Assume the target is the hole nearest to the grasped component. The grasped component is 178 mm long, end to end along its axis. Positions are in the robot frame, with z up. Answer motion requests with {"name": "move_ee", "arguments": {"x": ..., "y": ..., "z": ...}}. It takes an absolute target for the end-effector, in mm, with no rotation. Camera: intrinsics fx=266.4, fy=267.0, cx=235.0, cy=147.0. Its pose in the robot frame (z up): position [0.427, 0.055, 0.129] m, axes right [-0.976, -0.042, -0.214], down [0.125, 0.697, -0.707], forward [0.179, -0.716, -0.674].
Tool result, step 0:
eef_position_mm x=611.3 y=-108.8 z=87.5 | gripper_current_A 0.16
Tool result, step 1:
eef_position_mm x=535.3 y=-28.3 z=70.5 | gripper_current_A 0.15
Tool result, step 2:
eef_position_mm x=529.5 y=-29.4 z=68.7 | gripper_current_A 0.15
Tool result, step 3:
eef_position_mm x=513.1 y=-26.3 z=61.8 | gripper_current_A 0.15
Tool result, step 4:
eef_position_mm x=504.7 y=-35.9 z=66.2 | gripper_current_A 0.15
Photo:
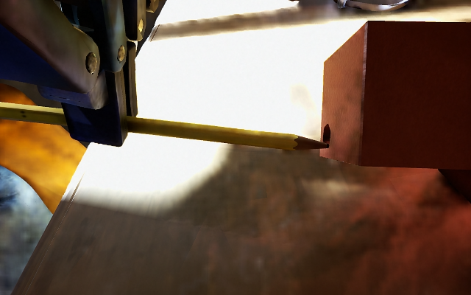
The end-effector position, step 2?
x=529.5 y=-29.4 z=68.7
